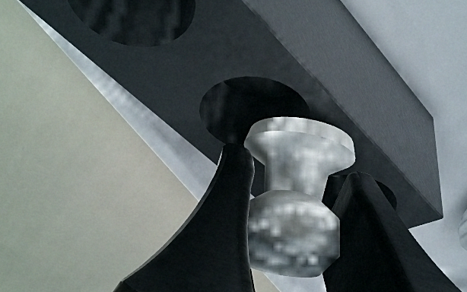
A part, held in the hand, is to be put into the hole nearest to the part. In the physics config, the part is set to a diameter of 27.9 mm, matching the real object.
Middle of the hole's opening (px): [255, 116]
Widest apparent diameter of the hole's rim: 112 px
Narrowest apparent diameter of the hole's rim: 74 px
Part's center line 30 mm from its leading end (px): [283, 256]
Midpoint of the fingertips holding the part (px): [286, 195]
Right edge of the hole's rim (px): [310, 122]
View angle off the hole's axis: 48°
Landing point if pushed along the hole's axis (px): [302, 123]
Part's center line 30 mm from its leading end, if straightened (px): [294, 241]
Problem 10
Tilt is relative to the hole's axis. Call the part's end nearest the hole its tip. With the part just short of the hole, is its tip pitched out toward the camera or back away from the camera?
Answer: Out toward the camera
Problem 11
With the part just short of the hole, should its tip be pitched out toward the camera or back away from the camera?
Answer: Back away from the camera
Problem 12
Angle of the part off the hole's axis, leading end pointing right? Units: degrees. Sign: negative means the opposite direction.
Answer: 3
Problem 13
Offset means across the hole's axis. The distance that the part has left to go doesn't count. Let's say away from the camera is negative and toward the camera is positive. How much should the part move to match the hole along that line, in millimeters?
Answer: +0.8 mm
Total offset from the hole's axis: 12.2 mm
